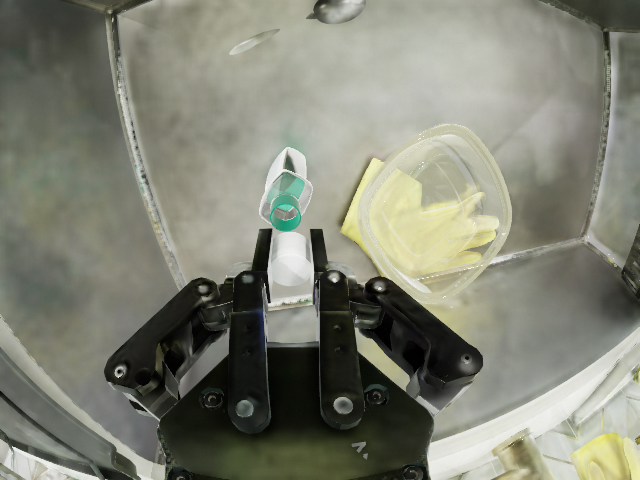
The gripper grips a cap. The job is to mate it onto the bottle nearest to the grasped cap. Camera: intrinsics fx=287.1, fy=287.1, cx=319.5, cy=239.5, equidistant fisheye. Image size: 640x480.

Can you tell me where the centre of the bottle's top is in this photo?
(285, 217)

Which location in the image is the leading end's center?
(289, 248)

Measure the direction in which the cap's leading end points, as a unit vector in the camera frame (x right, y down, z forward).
[-0.10, -0.60, 0.79]

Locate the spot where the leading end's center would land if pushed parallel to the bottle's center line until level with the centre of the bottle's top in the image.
(289, 224)

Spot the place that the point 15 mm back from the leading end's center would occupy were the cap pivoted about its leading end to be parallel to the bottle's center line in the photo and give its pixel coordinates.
(290, 263)

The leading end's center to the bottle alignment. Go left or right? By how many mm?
Left, 2 mm

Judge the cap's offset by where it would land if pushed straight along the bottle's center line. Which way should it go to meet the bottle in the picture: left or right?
Left

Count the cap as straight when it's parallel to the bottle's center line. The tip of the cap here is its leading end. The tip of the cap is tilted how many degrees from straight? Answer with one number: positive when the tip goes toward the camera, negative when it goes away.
+8°

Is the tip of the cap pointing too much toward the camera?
Yes

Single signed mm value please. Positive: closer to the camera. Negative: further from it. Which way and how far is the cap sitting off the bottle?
-5

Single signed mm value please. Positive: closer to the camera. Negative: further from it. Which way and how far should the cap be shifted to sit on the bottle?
5
